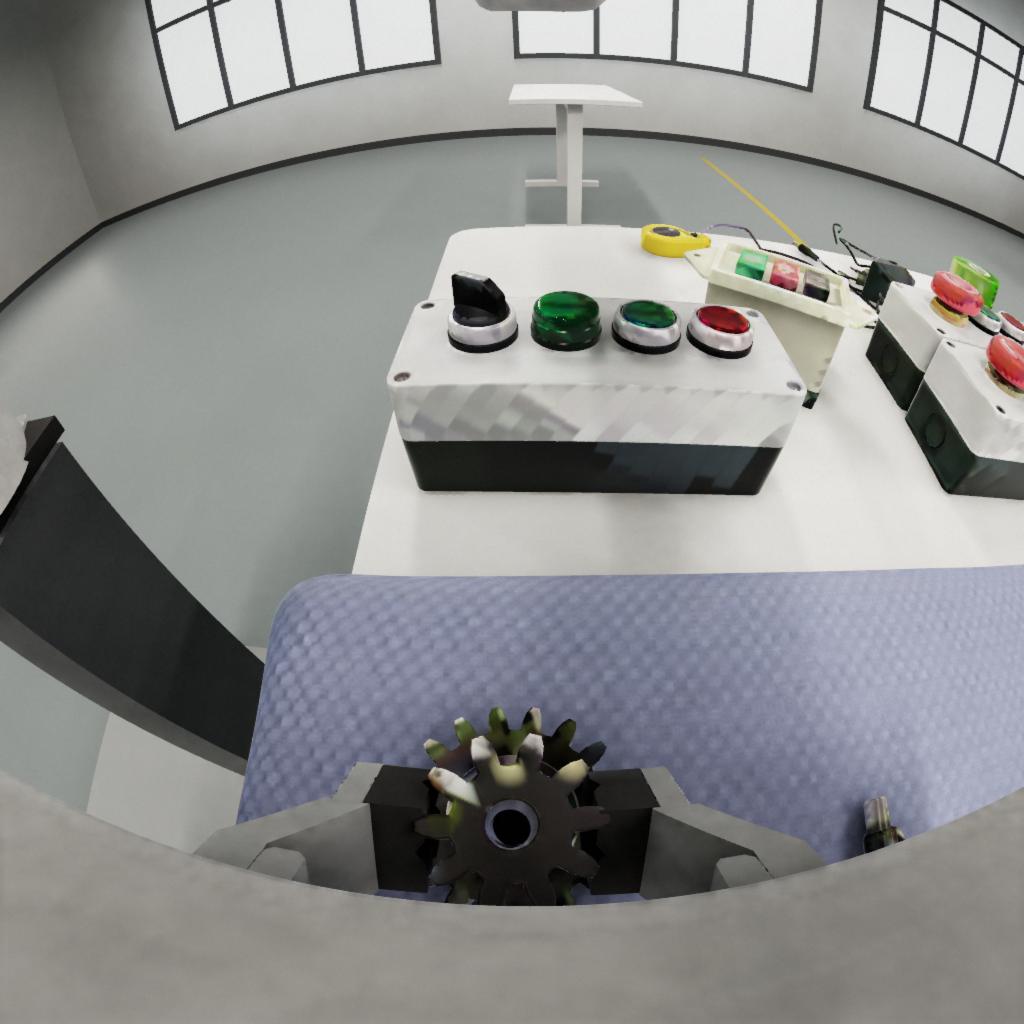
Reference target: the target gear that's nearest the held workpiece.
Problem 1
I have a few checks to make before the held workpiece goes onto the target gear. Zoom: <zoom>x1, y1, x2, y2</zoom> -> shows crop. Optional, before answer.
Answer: <zoom>400, 700, 650, 950</zoom>
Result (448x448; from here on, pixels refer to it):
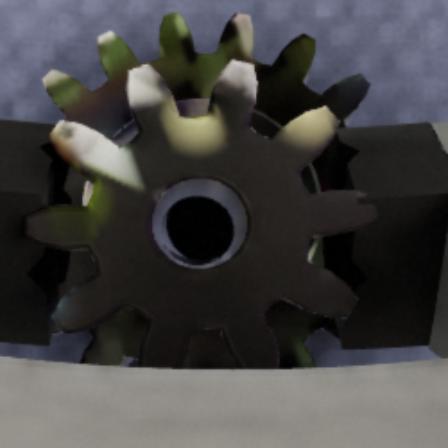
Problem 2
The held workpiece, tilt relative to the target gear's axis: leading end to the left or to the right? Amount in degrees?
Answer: 3° left
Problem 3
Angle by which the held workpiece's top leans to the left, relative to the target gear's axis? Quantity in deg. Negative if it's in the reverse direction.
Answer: -3
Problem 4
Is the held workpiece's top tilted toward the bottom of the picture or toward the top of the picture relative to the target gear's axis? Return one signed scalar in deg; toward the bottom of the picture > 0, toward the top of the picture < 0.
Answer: +2
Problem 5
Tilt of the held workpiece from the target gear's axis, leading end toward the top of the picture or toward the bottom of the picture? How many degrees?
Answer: 2° up
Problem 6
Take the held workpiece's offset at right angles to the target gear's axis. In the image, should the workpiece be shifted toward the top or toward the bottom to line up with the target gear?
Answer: Toward the top
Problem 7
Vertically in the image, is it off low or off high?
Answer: Low
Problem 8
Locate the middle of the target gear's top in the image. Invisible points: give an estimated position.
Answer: (200, 209)
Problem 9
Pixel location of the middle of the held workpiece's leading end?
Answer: (197, 230)
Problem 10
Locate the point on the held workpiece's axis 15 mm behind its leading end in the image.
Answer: (198, 226)
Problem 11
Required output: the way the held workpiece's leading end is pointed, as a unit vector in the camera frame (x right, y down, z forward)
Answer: [-0.01, 0.60, 0.80]
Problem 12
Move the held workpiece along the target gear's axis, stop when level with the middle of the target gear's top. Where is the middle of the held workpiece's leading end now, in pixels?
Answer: (198, 232)
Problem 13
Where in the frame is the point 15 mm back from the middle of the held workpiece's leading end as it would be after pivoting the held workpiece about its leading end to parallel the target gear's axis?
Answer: (189, 222)
